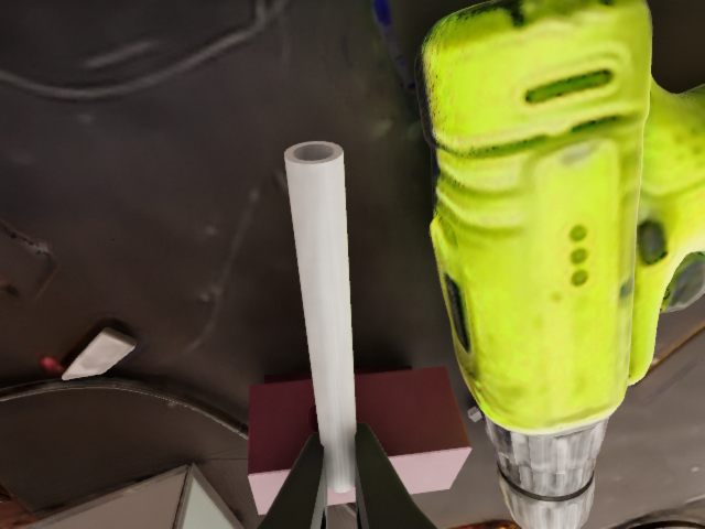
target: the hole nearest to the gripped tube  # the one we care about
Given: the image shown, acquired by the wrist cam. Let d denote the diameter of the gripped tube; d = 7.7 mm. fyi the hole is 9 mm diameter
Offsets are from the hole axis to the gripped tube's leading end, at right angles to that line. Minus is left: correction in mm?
-5.2 mm
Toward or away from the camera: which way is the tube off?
Toward the camera
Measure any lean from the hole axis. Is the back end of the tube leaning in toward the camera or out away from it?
away
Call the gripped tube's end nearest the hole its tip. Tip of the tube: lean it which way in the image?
Left
